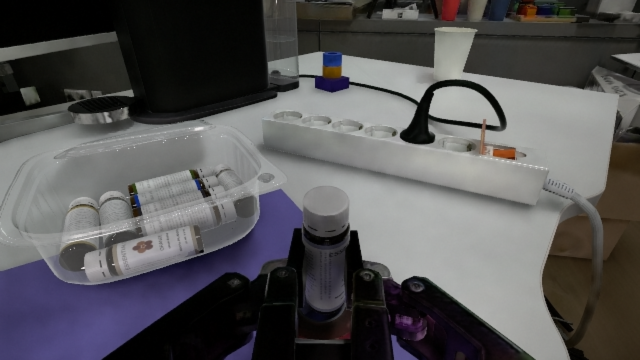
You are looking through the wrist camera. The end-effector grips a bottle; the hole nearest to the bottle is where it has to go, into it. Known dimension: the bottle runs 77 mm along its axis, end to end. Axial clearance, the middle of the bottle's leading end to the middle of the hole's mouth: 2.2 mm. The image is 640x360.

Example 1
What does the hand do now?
Swing the bottle's back end 7° away from the camera, pivoting on its leading end. Shift the bottle 2 mm left. Then slide it straight in.
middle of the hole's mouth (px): (321, 300)
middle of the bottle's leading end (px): (325, 297)
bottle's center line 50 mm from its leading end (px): (325, 239)
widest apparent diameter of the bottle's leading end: 39 px
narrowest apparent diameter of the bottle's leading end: 35 px
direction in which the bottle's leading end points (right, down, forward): [0.01, 0.80, 0.61]
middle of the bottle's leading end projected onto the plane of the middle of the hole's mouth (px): (325, 299)
